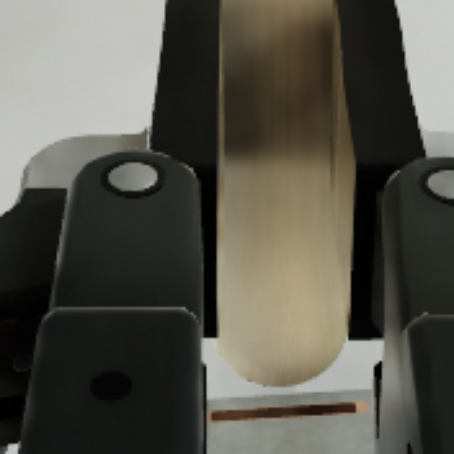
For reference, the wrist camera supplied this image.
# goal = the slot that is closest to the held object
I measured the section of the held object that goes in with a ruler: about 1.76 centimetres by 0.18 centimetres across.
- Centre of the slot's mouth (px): (283, 412)
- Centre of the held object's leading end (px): (278, 384)
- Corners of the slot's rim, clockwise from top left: (210, 411), (355, 402), (357, 412), (210, 421)
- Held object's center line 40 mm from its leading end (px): (279, 89)
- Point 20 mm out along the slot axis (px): (271, 265)
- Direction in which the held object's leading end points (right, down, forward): [0.01, 0.97, 0.26]
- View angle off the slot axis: 61°
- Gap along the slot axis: 1.1 mm
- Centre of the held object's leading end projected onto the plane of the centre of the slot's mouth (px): (279, 392)
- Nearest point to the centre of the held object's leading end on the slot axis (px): (282, 404)
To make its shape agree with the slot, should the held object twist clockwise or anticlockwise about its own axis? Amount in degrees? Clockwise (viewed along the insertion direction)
Clockwise, 1°
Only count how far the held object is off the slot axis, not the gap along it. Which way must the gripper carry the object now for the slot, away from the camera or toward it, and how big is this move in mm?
Toward the camera, 5.2 mm.
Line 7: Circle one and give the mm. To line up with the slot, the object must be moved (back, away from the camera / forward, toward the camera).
Forward, toward the camera, 5.2 mm
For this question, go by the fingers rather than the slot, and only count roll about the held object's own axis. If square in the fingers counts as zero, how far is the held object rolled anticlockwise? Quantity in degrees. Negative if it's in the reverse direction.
2
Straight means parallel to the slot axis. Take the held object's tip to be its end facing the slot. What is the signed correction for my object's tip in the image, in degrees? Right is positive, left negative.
4°
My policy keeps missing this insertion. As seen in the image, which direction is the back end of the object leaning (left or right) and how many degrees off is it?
Right, 4 degrees
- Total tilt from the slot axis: 4°
